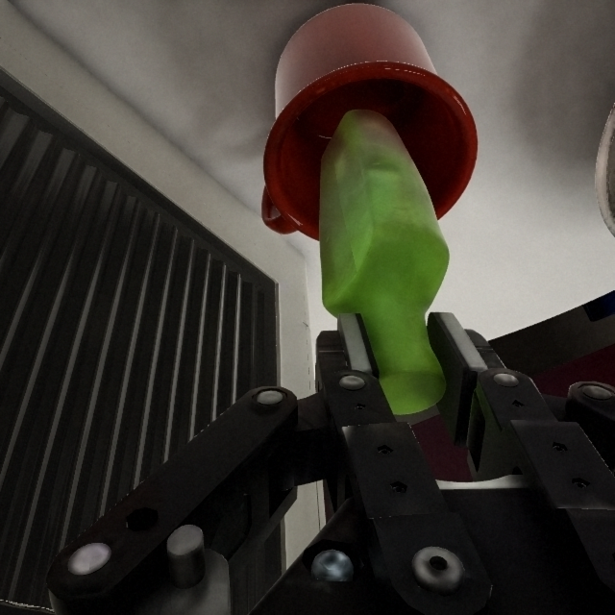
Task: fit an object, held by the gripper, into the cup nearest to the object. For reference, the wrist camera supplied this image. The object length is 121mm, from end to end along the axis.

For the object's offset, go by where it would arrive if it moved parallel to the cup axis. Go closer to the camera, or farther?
Farther.
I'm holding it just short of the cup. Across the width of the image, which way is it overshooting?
To the left.
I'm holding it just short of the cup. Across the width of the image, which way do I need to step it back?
To the right.
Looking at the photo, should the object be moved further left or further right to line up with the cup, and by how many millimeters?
Further right, 3.2 mm
